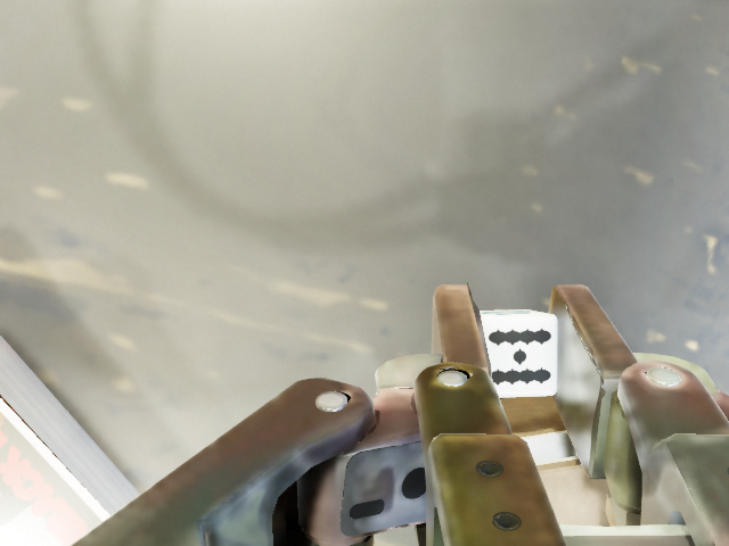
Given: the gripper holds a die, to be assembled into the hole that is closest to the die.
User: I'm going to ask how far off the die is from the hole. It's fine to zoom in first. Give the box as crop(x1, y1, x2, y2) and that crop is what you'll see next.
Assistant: crop(400, 240, 670, 510)
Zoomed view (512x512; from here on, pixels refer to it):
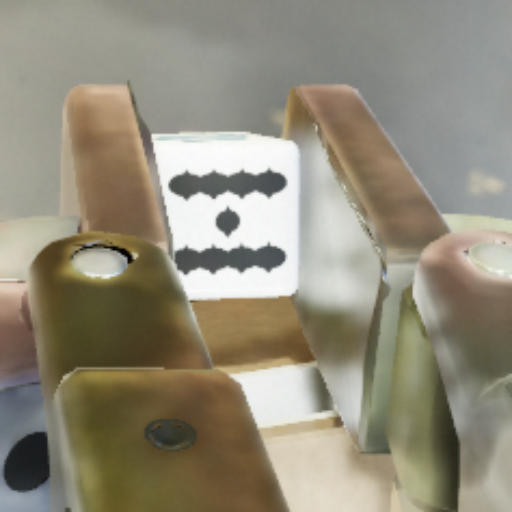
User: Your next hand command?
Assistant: Swing the die's tail end 8 deg to the left, pivoting on its leading end. Roll it 9 deg clockwise, as seen from its tail end. Move the die 4 mm to the right. Then slide it straight in.
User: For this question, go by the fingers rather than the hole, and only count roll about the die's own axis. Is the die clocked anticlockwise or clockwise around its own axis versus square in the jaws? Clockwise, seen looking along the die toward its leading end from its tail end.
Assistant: anticlockwise
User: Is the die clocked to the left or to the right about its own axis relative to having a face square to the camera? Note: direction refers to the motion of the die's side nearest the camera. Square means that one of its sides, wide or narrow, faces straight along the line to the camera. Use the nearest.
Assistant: right
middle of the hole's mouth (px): (260, 397)
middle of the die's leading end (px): (203, 287)
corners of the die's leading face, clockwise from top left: (111, 278), (249, 273), (303, 298), (151, 303)
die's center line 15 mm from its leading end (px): (202, 144)
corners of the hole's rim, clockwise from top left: (166, 389), (325, 364), (366, 406), (188, 433)
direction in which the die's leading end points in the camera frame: [0.01, 1.00, 0.02]
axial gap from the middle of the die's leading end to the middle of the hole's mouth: 12 mm
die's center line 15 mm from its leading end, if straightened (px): (181, 146)
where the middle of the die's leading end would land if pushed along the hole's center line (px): (221, 402)
